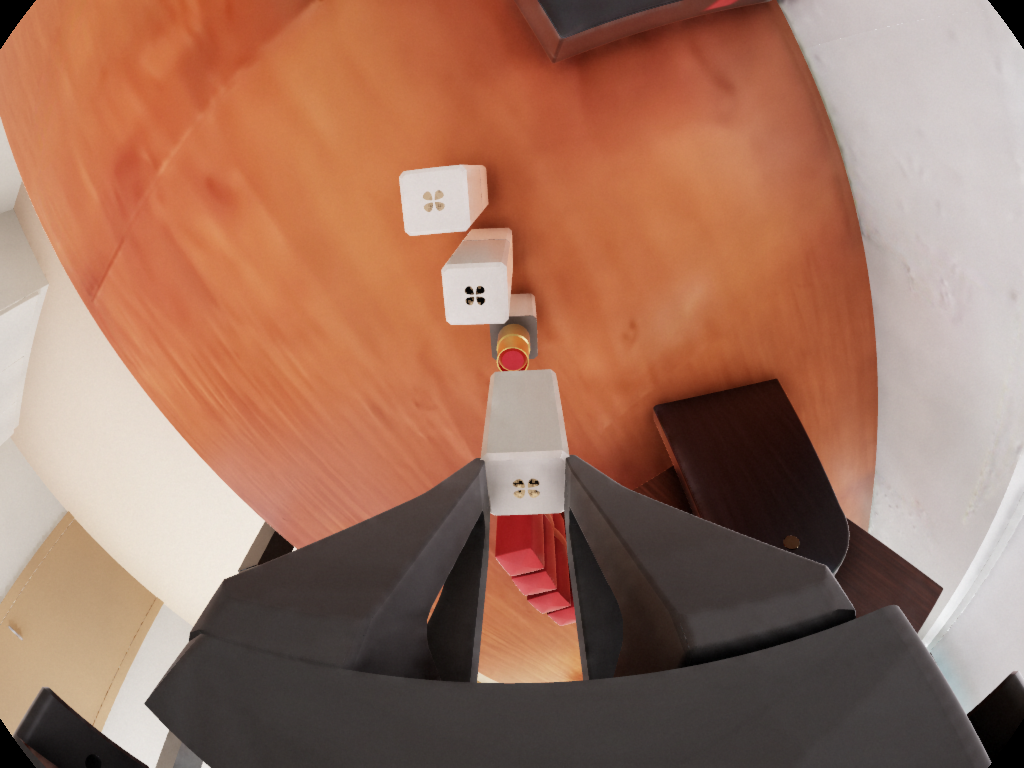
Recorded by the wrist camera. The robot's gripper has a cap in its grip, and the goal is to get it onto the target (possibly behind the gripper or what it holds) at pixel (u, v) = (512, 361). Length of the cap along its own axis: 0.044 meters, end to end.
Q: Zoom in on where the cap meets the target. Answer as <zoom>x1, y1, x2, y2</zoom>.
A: <zoom>420, 260, 640, 480</zoom>
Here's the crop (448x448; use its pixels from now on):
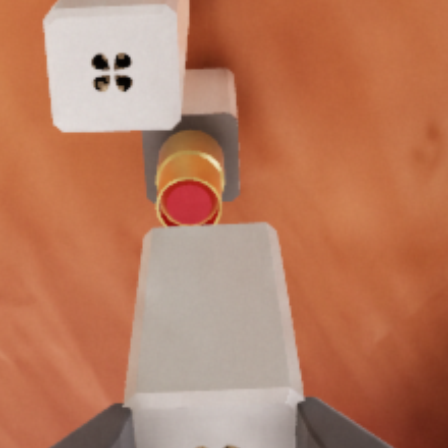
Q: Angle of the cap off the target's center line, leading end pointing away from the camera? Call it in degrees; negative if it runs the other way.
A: 1
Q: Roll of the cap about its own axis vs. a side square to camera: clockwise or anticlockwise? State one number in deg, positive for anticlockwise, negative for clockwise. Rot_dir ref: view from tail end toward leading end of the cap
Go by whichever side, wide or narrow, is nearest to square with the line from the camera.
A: 1
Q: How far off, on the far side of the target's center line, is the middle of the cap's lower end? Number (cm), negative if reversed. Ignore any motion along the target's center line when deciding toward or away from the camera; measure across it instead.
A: -0.2
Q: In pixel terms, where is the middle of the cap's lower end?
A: (212, 282)
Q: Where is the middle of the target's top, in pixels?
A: (188, 207)
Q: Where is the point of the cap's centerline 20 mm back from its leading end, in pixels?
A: (214, 353)
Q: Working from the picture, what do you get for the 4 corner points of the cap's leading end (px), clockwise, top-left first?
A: (142, 228), (277, 221), (277, 333), (153, 339)
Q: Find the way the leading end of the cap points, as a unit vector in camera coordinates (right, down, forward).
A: [0.01, -0.48, 0.88]
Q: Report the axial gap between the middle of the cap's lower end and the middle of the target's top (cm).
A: 3.2
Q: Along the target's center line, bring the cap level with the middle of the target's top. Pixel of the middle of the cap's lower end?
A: (211, 197)
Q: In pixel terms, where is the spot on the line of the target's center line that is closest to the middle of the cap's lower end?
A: (185, 294)
